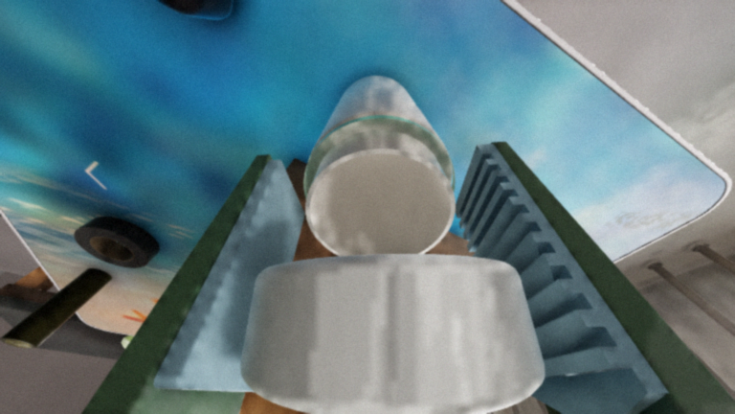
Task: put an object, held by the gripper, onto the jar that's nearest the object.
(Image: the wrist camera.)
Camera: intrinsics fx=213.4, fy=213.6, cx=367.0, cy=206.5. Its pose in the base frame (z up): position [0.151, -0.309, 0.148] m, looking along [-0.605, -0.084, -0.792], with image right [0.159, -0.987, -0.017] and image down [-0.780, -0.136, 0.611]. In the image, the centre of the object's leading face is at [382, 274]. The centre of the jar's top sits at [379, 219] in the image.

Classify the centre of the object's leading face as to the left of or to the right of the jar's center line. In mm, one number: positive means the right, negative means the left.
0.2
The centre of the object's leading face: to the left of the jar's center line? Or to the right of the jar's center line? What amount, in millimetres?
0.2 mm right
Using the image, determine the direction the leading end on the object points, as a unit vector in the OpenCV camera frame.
[-0.01, -0.92, 0.39]
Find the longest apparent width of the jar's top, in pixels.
151
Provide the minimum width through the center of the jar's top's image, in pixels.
116
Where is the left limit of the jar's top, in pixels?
[306, 222]
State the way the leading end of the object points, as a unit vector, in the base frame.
[0.48, 0.10, -0.87]
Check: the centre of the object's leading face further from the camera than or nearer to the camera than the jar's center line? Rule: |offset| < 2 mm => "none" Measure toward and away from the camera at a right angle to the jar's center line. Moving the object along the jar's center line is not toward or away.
none
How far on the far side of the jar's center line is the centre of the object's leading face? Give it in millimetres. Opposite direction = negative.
0.3
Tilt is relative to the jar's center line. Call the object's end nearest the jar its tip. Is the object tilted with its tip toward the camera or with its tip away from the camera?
It's tilted 29° with its tip toward the camera.
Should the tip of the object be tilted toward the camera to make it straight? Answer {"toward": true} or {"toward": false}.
{"toward": false}
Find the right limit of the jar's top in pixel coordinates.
[455, 216]
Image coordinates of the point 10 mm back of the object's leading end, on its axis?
[384, 324]
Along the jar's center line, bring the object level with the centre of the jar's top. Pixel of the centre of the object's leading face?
[380, 219]
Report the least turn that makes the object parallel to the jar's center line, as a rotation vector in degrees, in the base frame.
[-6, 29, 0]
